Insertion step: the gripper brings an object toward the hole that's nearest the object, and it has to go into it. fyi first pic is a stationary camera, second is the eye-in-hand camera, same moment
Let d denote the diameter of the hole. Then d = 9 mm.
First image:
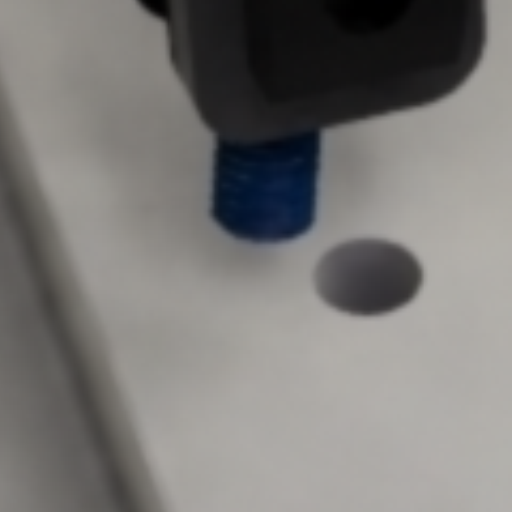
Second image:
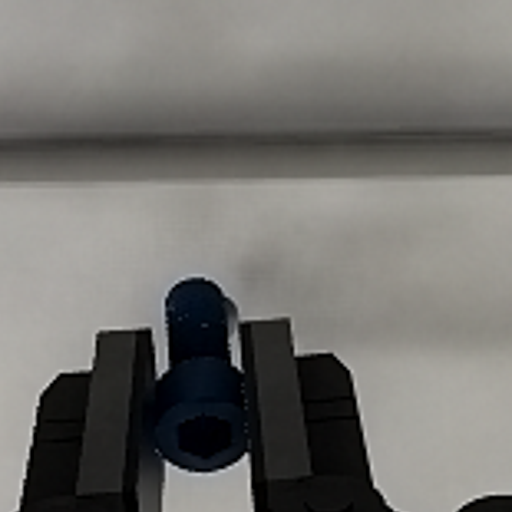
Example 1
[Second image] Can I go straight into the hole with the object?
No. Tilt the object's tail end 10.8° left and 4.5° towards the camera, pivoting on its leading end. Shift the object 2.6 mm right and 8.4 mm away from the camera. Then guide it straight in.

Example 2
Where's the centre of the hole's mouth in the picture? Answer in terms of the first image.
(367,275)

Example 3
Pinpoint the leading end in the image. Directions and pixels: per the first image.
(262,216)

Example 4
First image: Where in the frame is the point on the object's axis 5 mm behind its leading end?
(265,162)

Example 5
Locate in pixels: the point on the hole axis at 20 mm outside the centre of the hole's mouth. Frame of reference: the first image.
(365,90)

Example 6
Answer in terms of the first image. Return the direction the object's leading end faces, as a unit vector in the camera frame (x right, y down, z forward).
[-0.09, 0.88, 0.47]

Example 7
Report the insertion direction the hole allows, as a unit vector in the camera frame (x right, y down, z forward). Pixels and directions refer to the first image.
[-0.04, 0.77, 0.64]

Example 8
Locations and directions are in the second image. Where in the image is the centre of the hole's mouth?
(208,317)

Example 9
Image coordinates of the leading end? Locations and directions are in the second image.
(194,299)

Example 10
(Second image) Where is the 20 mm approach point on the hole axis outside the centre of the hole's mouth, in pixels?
(191,393)

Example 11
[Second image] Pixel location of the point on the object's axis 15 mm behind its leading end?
(199,367)

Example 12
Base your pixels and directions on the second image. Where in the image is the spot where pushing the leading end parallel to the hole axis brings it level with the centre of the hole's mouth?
(203,266)

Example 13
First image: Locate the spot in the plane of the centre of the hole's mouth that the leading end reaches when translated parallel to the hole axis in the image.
(266,302)
